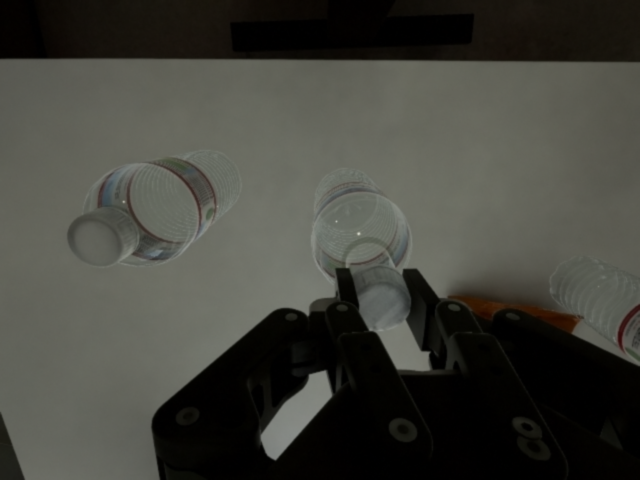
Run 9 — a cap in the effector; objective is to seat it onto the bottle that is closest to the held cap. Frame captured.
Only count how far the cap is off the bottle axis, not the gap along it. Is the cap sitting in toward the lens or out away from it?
out
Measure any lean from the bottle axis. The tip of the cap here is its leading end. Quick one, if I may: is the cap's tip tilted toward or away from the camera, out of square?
Toward
